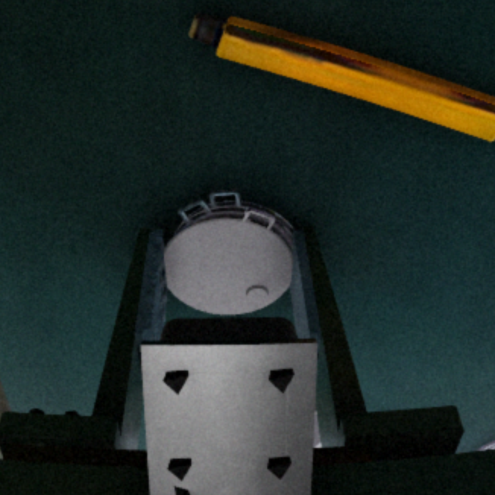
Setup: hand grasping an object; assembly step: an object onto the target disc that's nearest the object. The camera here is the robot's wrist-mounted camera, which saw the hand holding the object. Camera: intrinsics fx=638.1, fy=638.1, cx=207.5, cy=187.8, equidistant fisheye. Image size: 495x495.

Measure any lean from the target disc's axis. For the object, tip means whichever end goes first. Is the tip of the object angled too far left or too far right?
Too far left
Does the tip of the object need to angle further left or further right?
Further right
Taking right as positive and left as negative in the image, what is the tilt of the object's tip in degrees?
-5°
